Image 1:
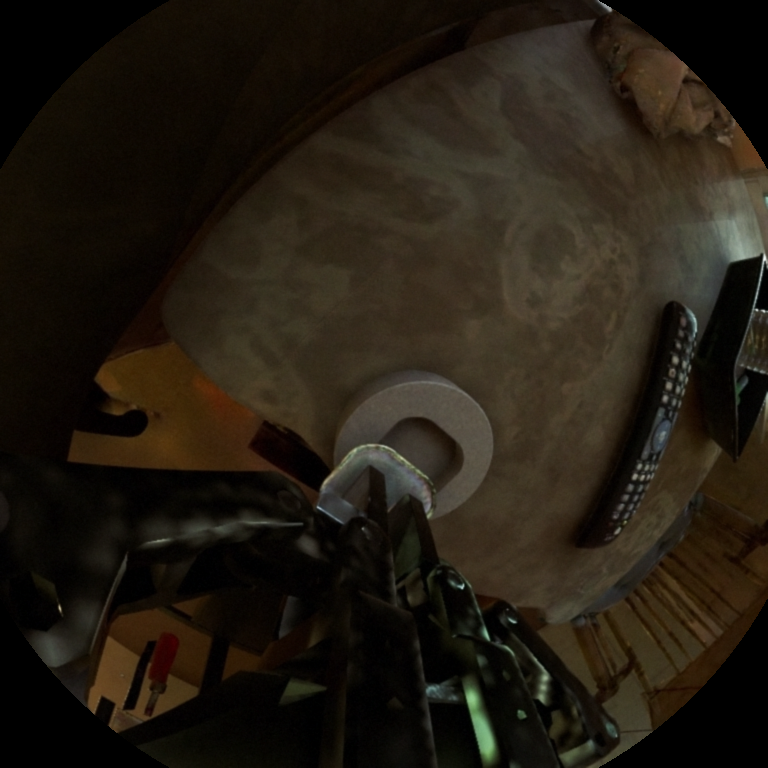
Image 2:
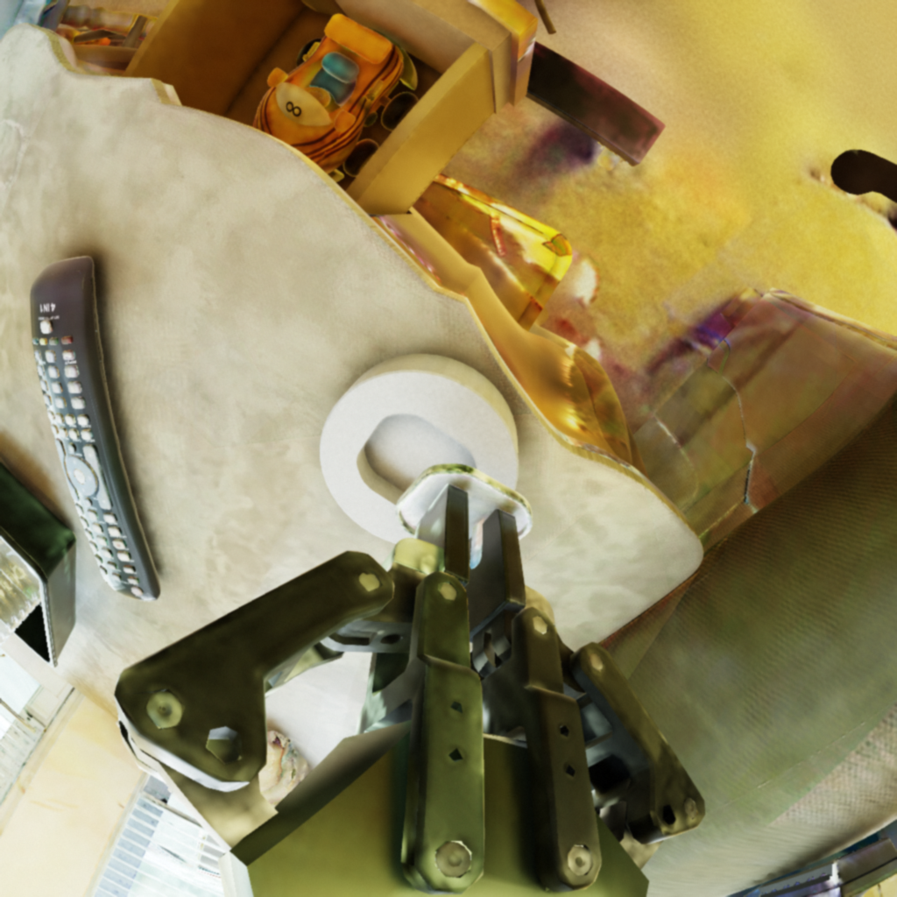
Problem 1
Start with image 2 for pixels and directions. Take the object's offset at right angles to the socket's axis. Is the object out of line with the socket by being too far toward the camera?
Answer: Yes
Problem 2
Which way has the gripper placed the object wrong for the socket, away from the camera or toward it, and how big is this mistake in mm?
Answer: Toward the camera, 5 mm.
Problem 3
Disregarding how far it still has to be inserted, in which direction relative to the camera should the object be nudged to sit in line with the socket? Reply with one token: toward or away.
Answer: away
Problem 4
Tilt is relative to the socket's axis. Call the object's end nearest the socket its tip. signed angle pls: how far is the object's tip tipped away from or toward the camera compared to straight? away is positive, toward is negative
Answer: -13°
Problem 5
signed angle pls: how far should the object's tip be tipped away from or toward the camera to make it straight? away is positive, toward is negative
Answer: +13°
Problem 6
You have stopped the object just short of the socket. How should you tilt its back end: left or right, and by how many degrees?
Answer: Left, 3°
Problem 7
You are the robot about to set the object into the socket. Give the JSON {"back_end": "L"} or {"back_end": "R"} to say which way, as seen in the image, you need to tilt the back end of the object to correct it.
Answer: {"back_end": "L"}
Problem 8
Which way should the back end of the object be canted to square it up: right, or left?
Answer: It should be canted left.
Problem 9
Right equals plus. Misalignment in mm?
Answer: 20 mm
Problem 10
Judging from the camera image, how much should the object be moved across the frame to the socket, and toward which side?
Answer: 20 mm toward the left
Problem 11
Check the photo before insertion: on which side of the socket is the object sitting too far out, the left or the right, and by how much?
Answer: The right, 20 mm
